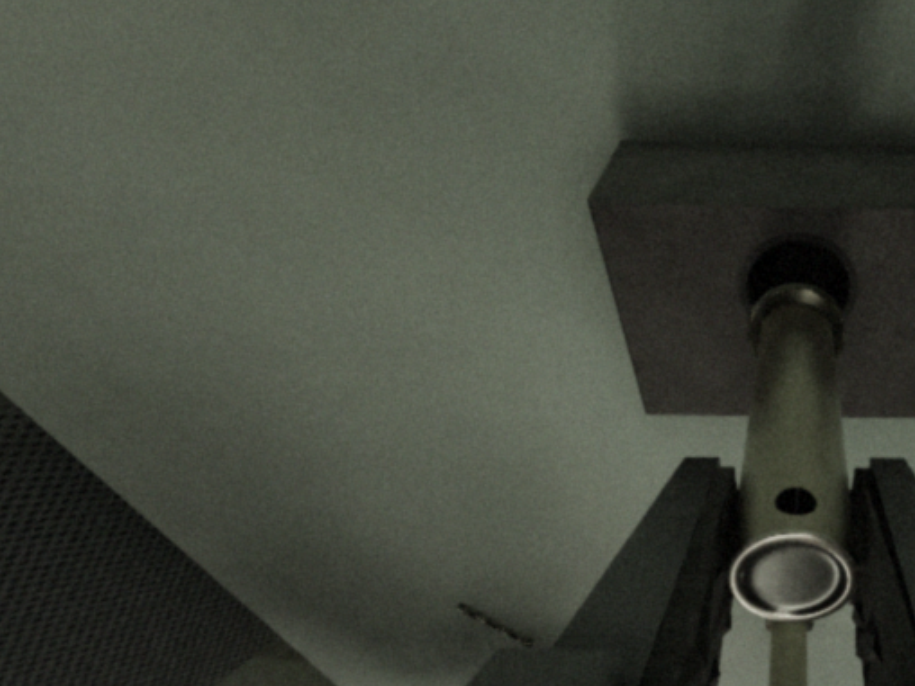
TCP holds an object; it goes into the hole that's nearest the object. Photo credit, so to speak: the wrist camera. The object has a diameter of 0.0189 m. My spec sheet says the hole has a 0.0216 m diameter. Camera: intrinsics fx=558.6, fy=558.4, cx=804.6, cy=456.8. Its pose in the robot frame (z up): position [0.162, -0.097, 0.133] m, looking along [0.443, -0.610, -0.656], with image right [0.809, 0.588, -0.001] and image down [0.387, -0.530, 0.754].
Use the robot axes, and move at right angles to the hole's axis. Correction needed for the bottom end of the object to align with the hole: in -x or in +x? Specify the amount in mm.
0 mm

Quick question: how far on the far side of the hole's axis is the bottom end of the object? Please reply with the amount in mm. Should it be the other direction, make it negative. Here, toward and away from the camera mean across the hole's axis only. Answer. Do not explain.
0

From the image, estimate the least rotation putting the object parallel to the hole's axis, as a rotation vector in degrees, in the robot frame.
[11, 7, 0]

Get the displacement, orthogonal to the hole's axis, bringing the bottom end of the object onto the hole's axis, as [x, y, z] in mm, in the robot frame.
[0.1, 0.1, 0.0]

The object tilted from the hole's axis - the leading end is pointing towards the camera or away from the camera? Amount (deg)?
away, 13°

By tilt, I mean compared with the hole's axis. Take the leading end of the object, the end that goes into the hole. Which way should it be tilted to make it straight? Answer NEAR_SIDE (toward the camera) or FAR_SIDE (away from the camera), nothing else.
NEAR_SIDE

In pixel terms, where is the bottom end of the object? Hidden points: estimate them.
[796, 330]

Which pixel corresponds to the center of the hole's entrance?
[798, 290]

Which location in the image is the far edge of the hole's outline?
[797, 332]

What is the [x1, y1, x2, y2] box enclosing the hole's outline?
[746, 241, 849, 332]

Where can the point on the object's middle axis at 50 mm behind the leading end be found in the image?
[794, 496]

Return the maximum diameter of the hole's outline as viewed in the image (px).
103 px

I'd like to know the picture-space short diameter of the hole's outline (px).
91 px

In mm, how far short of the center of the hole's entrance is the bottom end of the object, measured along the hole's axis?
14 mm

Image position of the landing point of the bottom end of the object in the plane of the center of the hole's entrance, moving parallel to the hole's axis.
[797, 290]

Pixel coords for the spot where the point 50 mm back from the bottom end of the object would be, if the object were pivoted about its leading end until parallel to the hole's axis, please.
[792, 555]
